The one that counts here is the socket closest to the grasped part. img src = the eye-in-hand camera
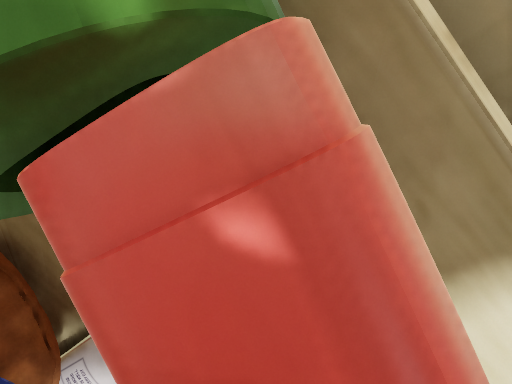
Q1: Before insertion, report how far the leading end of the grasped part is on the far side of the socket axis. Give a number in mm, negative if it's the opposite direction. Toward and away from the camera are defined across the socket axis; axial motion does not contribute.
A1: -38.1
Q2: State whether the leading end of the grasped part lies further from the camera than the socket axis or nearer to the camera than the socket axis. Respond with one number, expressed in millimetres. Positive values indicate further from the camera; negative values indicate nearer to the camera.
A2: -38.1
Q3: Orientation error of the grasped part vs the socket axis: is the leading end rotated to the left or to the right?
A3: left
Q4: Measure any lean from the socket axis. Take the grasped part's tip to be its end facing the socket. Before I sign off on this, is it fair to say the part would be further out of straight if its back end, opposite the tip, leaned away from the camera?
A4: Yes
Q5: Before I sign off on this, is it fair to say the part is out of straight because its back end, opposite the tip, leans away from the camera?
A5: Yes
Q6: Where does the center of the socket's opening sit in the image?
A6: (100, 139)
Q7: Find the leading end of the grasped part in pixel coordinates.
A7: (154, 100)
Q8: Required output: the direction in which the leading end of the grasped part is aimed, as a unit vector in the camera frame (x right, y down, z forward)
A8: [-0.45, -0.89, -0.06]
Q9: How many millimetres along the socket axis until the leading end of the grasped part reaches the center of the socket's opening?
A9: 10.9 mm
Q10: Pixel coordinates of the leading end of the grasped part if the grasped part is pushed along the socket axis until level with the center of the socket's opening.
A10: (121, 21)
